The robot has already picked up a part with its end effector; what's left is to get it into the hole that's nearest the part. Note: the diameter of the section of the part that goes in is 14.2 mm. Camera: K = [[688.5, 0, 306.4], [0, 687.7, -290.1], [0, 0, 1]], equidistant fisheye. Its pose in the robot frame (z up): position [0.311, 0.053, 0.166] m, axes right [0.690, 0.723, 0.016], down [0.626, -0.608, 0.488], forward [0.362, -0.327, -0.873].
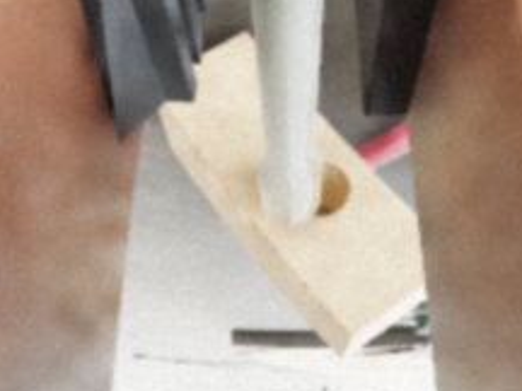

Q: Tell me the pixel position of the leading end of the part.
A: (290, 199)
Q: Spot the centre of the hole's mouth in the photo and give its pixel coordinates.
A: (317, 188)
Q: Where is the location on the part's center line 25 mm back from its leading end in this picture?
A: (289, 166)
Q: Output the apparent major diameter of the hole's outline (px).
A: 65
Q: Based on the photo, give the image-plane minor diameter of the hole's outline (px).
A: 56
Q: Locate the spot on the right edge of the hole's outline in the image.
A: (350, 187)
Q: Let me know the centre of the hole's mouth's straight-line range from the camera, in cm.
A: 19.1 cm
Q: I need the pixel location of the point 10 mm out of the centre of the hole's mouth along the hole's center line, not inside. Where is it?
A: (318, 174)
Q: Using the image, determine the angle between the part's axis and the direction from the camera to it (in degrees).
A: 18
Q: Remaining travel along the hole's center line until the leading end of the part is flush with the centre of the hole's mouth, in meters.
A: 0.005 m
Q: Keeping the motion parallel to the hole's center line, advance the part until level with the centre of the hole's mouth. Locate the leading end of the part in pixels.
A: (290, 205)
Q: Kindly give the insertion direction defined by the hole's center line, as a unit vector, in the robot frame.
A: [0.72, -0.69, 0.00]
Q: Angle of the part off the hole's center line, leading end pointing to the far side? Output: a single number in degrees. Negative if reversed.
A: 2
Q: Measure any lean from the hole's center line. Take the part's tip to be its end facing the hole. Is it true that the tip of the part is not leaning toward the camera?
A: Yes
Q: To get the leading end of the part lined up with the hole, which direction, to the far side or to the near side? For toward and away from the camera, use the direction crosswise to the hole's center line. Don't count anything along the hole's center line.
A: Far side
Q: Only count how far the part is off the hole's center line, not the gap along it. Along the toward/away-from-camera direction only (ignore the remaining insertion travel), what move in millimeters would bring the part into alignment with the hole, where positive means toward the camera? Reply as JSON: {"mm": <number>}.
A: {"mm": -5}
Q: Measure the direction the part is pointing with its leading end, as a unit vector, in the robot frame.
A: [0.72, -0.70, -0.04]
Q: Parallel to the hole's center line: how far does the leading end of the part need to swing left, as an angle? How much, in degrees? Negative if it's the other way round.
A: 0
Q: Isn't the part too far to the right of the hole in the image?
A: No
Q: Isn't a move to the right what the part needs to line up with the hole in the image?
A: Yes
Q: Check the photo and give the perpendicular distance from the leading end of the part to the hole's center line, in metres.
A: 0.008
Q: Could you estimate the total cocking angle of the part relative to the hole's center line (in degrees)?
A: 2
